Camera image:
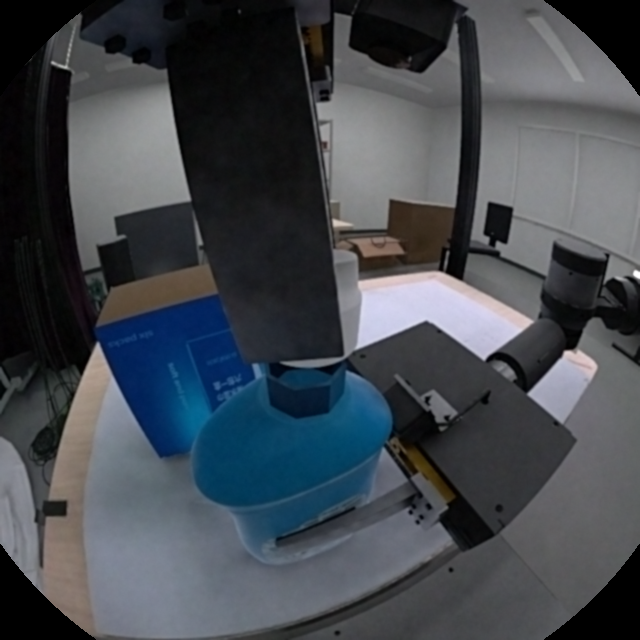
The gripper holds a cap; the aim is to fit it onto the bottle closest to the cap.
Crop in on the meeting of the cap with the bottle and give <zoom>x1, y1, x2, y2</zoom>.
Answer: <zoom>250, 260, 420, 430</zoom>
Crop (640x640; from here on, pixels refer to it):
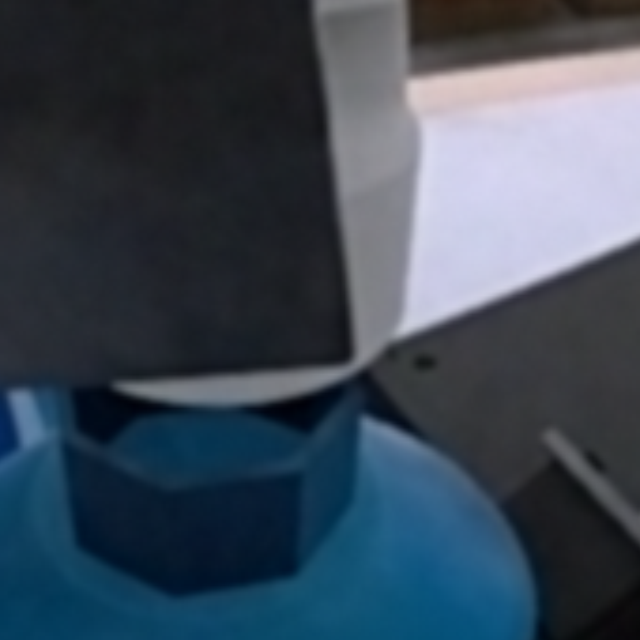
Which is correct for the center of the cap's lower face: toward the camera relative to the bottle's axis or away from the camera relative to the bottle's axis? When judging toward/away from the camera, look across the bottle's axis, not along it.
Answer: away
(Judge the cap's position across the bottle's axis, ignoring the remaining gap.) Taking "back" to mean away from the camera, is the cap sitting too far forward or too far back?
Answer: too far back
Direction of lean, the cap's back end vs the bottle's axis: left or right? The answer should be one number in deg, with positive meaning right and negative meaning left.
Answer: -1
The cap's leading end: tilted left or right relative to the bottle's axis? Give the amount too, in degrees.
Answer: right, 1°
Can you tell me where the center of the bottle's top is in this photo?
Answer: (202, 379)
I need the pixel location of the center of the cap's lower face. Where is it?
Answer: (223, 288)
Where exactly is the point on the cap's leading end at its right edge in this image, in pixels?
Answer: (403, 281)
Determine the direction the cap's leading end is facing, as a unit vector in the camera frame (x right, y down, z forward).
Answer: [0.01, 0.87, 0.49]
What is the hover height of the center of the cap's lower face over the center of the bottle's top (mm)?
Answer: 4.3 mm
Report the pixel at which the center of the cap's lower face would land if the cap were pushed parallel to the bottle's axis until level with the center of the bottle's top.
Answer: (223, 328)
